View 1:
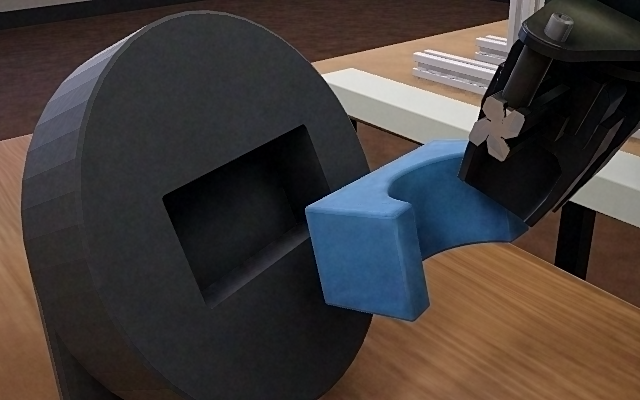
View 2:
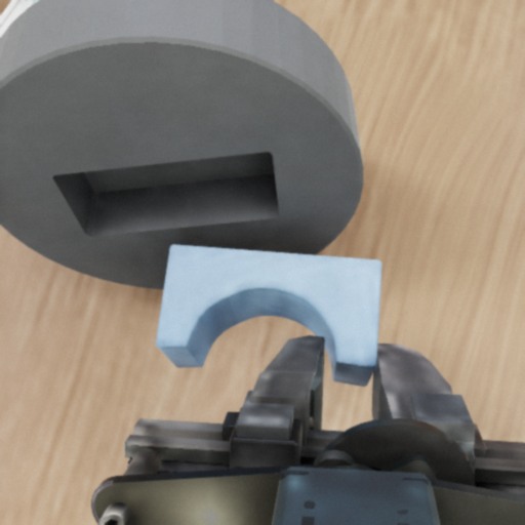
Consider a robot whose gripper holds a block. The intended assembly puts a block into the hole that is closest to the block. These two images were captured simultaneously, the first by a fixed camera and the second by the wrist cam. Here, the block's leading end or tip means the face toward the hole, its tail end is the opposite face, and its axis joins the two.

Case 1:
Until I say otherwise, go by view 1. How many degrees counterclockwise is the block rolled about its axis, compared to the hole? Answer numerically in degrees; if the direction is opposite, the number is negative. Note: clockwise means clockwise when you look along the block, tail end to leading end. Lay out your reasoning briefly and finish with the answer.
Across its leading end, its midline runs from (372,170) to (392,259)
Matched to the hole, that would run from (371,171) to (393,258)
So it's rolled about 2° clockwise
Final answer: -2

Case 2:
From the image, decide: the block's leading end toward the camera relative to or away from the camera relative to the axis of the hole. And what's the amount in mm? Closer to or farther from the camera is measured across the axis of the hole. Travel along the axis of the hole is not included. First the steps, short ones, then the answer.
View 1: leading end at (382,215), hole at (261,207)
View 2: leading end at (276,268), hole at (171,197)
Let g be the gap along the axis, d the offset away from view 1's camera, and s the offset downward in view 1
s ≈ 10.8 mm
In view 1 it looks 34.9 mm out along the axis: 0.72 g + 0.69 d - 0.03 s = 34.9
In view 2 it looks 33.4 mm across the axis (right is positive): 1.0 d + 0.05 s = 33.4
Solving: g = 17.4 mm, d = 32.9 mm
Final answer: 32.9 mm away

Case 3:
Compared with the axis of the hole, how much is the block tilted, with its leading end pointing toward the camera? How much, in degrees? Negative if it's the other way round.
-8

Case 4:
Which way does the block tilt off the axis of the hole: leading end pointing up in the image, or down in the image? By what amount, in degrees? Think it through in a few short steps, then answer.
Leading end at (382,215)
30 mm back along its center line: (465,221)
If it were straight, that would be at (469,196)
The difference has a component of 22.3 px down in the image
At about 3.62 px/mm, that's 22.3 / 3.62 = 6.2 mm
Its tail end leans asin(6.2 / 30) = 12° that way, so its leading end points up in the image
Final answer: 12° up

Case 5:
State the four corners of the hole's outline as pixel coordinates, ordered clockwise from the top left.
(157,198), (304,123), (341,213), (209,311)

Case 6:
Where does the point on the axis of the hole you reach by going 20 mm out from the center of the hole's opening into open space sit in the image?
(314,193)

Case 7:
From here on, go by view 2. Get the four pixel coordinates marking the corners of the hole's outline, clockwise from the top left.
(47,176), (270,151), (283,217), (88,237)

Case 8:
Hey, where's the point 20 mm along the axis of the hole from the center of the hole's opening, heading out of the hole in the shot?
(167,253)

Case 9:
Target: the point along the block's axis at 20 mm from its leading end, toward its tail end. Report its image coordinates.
(267,331)

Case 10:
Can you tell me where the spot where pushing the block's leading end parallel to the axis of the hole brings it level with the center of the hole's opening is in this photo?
(274,223)

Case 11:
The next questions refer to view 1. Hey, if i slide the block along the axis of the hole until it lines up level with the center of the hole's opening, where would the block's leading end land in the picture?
(339,225)
